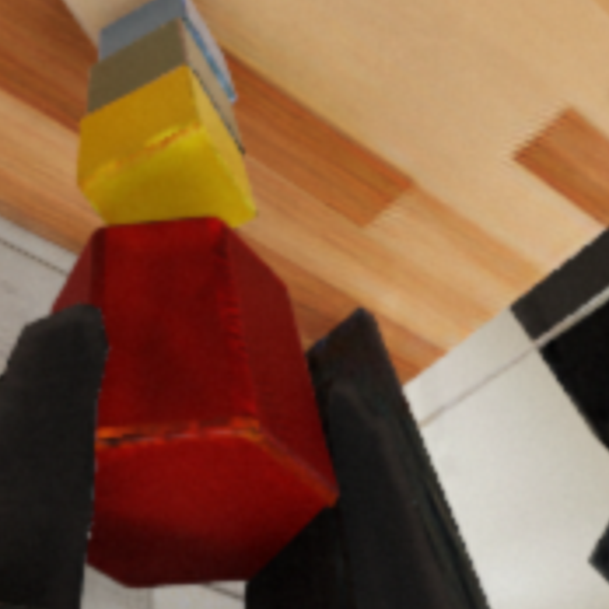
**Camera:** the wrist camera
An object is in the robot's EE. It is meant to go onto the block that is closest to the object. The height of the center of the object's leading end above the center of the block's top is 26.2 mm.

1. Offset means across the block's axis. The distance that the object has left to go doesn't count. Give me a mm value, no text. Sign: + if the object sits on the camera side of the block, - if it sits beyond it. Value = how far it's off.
-2
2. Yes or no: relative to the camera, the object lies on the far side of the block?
Yes
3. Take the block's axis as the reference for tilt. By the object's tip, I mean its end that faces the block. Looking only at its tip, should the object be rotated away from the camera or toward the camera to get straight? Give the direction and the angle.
Away from the camera, 3°
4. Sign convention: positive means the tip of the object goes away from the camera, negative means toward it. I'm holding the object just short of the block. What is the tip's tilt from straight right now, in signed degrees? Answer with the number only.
-3
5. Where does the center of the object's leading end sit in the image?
(168, 297)
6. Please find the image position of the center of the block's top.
(169, 203)
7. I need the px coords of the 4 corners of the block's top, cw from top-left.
(73, 186), (200, 122), (260, 219), (141, 274)
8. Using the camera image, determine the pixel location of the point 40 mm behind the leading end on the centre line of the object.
(182, 514)
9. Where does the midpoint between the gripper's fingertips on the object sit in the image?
(186, 375)
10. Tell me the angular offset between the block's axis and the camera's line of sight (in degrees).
36°
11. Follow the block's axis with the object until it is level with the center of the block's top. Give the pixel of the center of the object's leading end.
(160, 212)
